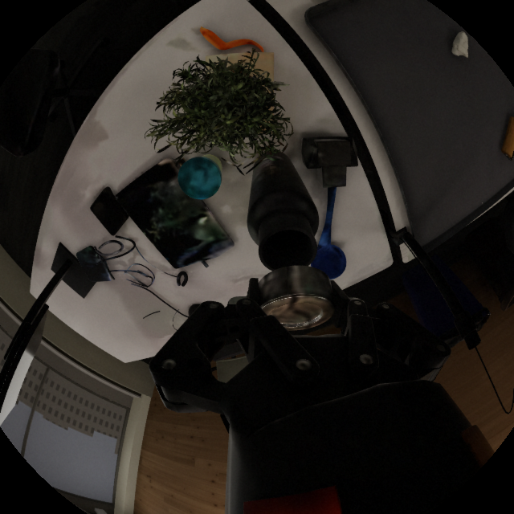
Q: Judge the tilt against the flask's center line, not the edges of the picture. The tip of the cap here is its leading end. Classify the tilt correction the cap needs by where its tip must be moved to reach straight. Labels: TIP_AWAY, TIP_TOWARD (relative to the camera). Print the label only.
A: TIP_AWAY

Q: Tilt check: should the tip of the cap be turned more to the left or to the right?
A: left

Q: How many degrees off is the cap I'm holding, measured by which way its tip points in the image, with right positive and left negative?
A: 2.6°

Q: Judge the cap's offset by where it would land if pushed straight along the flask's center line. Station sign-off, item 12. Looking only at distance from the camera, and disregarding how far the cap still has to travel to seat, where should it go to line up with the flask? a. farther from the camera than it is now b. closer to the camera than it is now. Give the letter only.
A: b

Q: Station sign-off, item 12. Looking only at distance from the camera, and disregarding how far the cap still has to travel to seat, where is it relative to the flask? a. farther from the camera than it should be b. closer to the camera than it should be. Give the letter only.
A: a
